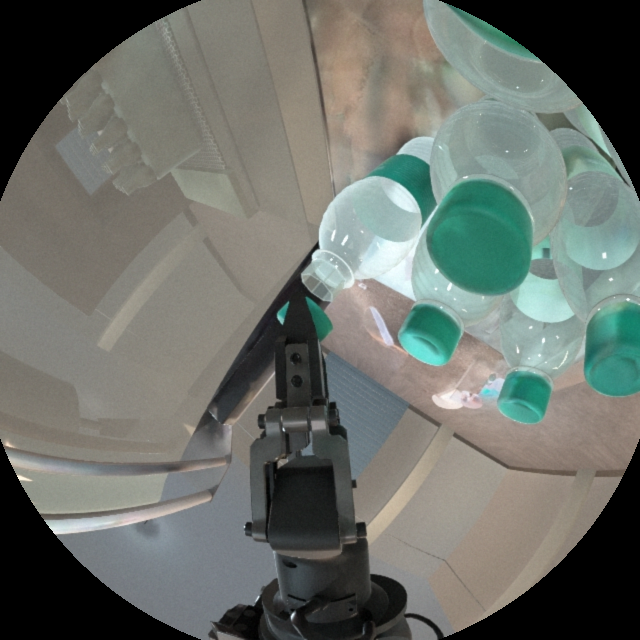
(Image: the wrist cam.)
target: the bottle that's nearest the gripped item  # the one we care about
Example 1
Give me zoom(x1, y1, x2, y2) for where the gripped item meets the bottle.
zoom(270, 250, 370, 350)
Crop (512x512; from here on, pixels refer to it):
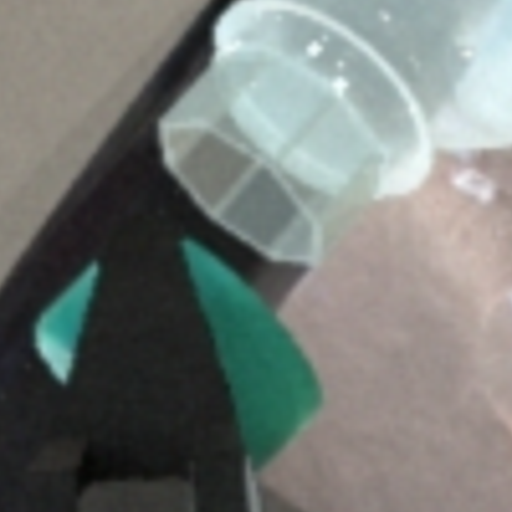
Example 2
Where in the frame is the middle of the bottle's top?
x=239, y=193
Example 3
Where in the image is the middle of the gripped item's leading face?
x=226, y=318
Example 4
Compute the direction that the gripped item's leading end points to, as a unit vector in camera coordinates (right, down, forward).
[0.67, -0.69, 0.27]
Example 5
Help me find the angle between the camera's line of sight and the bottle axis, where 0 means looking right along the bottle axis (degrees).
68
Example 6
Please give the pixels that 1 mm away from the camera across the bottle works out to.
3.1
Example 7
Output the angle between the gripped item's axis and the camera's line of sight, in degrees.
74
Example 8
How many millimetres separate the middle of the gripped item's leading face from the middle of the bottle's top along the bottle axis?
12 mm
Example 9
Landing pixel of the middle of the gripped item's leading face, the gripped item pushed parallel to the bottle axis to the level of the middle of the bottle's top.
x=286, y=247
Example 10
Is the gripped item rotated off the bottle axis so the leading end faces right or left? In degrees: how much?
5° right
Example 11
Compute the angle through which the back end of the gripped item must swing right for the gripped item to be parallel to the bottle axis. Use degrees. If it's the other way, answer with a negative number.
5
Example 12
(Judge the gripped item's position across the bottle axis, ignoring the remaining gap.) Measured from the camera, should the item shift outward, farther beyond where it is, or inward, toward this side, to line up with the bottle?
Inward
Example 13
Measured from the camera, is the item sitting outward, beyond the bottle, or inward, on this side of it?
Outward
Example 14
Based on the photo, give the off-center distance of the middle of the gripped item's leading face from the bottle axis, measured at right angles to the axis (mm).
9
